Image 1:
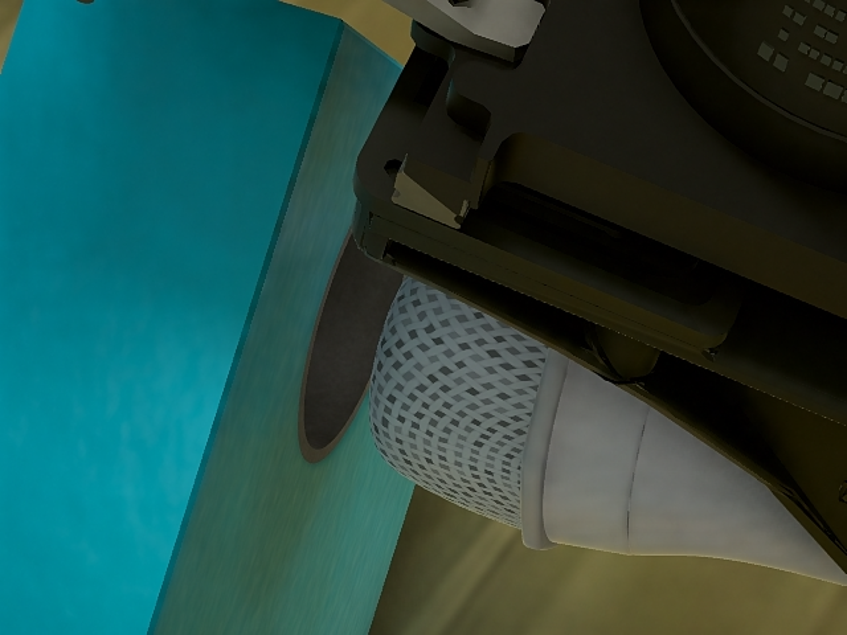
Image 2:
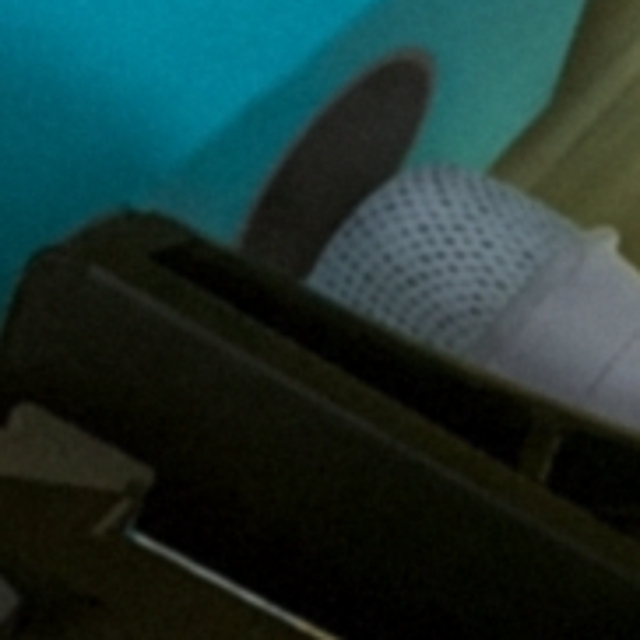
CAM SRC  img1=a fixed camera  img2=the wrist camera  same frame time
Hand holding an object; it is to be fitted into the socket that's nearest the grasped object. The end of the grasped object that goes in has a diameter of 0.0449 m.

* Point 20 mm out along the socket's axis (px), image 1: (473, 347)
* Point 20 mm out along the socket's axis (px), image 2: (437, 252)
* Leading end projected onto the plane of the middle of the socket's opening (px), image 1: (347, 332)
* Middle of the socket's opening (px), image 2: (338, 182)
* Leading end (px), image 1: (396, 347)
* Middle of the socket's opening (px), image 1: (360, 311)
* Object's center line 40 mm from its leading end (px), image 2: (555, 384)
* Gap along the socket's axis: 8 mm
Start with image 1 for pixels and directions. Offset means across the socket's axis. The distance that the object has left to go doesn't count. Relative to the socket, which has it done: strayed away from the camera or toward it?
toward
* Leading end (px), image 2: (364, 238)
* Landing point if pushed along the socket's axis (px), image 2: (322, 209)
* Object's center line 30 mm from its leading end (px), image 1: (570, 395)
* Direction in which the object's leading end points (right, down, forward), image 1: [-0.93, -0.25, 0.28]
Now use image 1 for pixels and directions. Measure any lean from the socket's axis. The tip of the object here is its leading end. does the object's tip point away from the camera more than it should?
yes
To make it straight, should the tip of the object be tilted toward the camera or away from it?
The tip should be tilted 4° toward the camera.
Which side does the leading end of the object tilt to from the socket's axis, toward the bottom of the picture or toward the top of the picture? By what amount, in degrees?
Down, 2°
